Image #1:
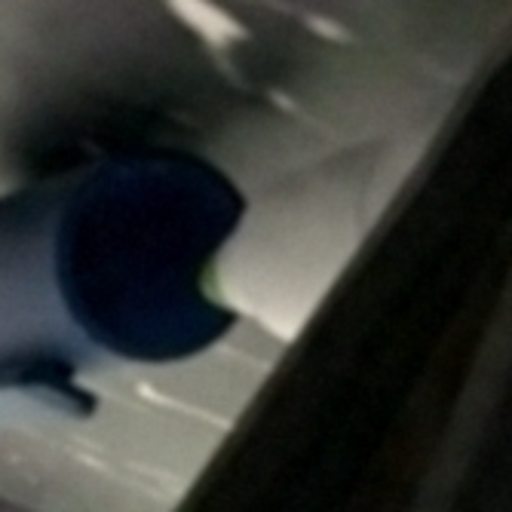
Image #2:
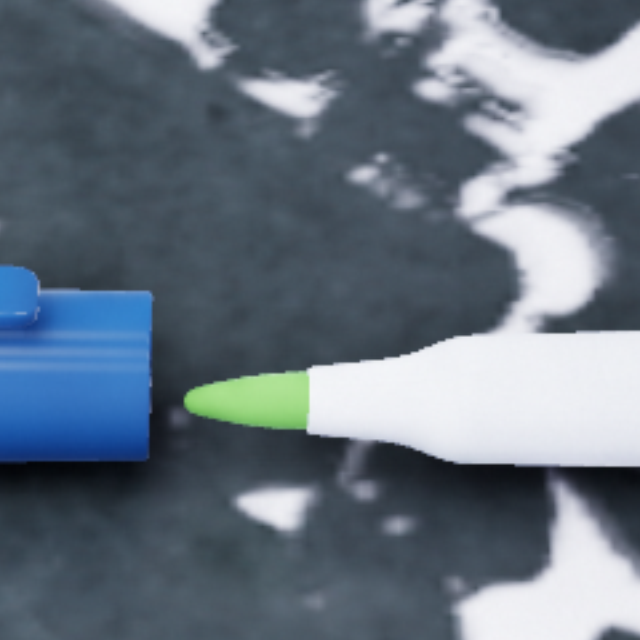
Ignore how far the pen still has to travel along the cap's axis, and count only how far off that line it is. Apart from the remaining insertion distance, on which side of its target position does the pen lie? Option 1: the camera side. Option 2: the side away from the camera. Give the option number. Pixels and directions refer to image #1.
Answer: 2
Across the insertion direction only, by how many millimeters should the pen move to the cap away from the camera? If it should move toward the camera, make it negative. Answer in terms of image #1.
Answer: -1.8 mm
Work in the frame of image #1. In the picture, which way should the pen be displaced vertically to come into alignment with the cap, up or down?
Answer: Up
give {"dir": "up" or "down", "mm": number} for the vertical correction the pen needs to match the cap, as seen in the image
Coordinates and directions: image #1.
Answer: {"dir": "up", "mm": 1.9}
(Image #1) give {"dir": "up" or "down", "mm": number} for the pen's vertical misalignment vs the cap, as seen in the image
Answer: {"dir": "down", "mm": 1.9}
